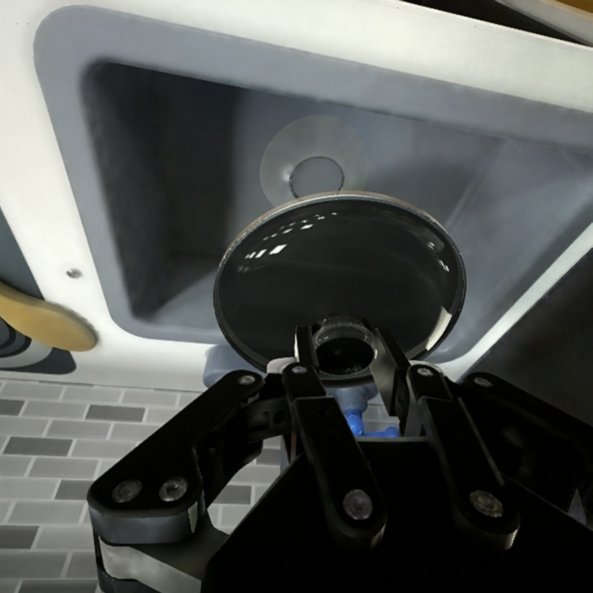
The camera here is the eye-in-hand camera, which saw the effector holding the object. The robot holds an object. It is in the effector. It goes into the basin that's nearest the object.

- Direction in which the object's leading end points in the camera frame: [0.00, -0.68, 0.74]
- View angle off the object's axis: 44°
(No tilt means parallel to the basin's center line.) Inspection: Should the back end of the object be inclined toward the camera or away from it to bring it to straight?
The back end should be inclined 5° away from the camera.
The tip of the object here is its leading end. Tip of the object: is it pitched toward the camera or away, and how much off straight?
Away, 5°
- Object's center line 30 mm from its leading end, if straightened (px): (342, 351)
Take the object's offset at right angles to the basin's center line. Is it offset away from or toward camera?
Away
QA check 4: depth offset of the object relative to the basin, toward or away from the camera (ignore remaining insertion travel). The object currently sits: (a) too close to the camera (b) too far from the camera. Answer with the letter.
b
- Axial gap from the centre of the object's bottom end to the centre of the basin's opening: 27.1 mm
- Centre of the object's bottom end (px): (336, 302)
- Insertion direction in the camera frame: [-0.02, -0.74, 0.67]
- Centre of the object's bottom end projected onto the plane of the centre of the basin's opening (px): (331, 267)
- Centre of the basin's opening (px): (330, 259)
